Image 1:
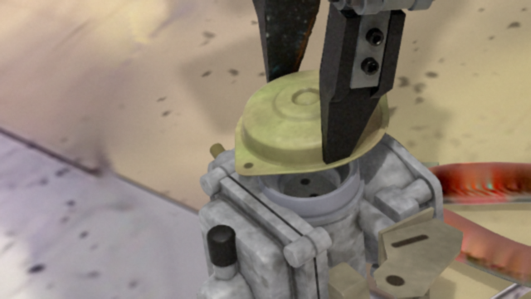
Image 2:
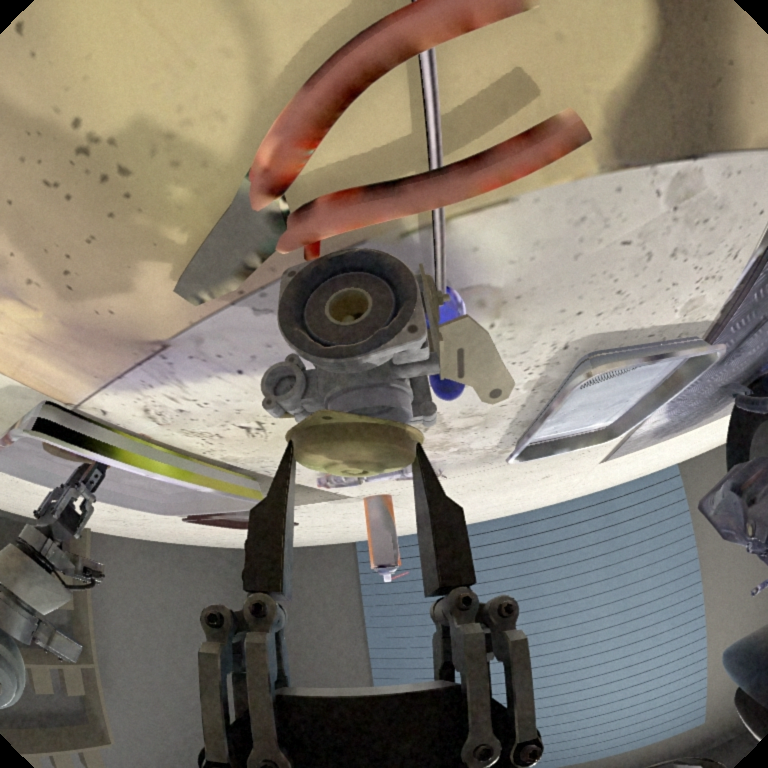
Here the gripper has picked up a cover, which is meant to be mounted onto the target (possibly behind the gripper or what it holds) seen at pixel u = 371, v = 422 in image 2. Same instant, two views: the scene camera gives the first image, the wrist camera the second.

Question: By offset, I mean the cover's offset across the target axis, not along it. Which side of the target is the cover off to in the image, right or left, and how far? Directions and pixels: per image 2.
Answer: Left, 7.2 mm
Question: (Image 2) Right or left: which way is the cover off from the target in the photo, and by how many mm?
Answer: Left, 7.2 mm
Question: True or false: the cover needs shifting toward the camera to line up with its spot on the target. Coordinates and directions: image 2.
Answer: False
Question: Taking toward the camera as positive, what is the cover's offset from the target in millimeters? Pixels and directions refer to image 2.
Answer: 6.5 mm
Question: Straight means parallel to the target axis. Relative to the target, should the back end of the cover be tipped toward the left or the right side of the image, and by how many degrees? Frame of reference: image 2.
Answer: Toward the right side, 6 degrees
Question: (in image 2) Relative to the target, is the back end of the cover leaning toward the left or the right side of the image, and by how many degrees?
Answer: Toward the left side, 6 degrees
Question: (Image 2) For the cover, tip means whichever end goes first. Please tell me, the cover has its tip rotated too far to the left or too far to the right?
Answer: Too far to the right.
